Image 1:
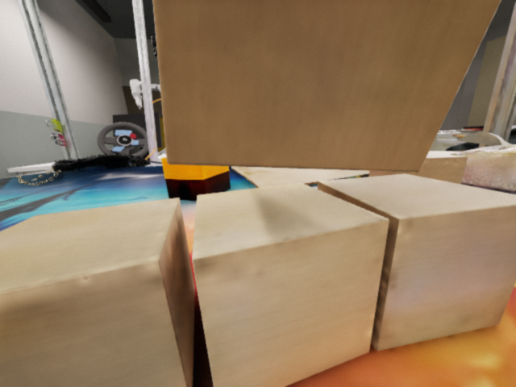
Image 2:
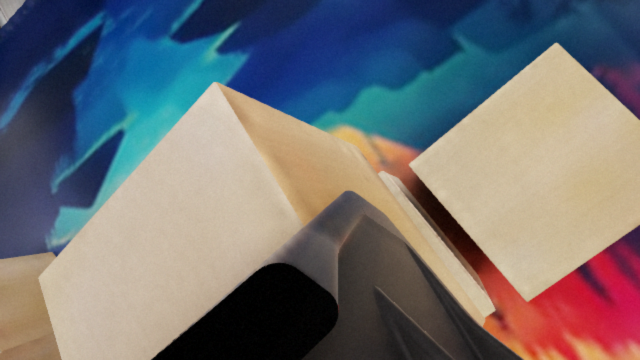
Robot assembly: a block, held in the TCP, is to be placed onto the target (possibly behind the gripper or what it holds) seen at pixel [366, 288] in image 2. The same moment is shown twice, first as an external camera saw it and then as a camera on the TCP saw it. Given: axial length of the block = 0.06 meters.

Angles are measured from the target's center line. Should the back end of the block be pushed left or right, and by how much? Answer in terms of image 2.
Right, 12°
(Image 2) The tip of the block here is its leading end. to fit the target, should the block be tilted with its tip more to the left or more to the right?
left
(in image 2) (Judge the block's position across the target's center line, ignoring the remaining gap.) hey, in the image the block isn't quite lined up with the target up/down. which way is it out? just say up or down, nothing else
up
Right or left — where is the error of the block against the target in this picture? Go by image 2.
Left
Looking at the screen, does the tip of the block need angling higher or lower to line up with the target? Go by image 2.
Higher
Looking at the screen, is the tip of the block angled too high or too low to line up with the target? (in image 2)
Too low
